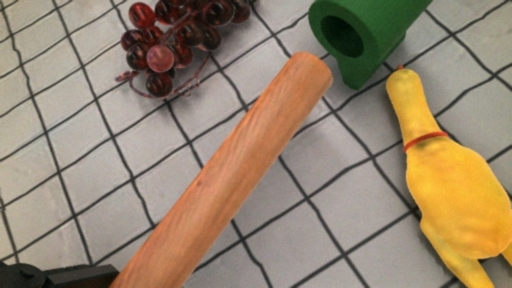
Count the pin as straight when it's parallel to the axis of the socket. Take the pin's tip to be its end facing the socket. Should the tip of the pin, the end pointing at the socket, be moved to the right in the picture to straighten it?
Yes
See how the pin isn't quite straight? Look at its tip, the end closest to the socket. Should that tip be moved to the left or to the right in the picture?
Right
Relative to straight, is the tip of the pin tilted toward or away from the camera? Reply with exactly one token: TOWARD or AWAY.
AWAY
